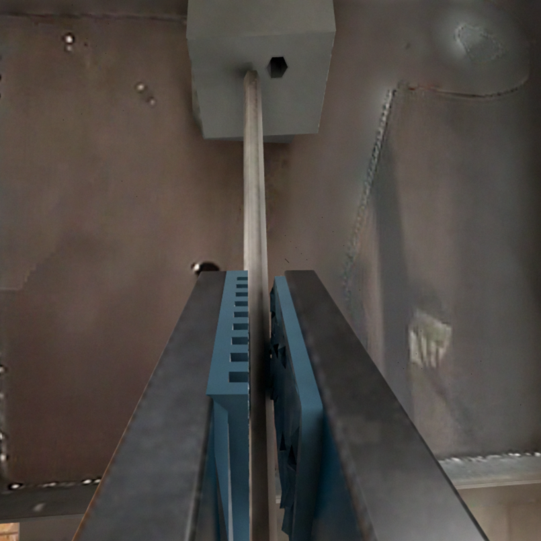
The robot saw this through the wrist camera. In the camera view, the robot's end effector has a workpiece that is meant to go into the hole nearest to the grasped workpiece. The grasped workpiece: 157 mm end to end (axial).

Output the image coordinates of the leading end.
(252, 79)
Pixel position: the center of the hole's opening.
(276, 67)
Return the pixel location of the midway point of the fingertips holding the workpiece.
(257, 327)
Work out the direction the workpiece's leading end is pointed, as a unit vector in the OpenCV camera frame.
[0.00, -0.90, 0.45]
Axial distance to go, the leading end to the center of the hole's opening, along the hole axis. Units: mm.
4 mm
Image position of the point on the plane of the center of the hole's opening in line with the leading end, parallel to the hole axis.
(251, 70)
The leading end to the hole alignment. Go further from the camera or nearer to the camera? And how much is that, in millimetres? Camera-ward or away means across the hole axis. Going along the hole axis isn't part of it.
0 mm
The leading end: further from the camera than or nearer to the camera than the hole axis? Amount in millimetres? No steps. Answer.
0 mm
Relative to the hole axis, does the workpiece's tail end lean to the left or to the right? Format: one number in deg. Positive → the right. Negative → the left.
1
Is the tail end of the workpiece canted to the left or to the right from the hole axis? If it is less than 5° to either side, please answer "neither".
neither
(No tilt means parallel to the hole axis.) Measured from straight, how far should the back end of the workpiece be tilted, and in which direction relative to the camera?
9°, away from the camera
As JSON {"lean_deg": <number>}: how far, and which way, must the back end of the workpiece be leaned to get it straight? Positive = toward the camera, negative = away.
{"lean_deg": -9}
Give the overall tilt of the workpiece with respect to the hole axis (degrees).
9°
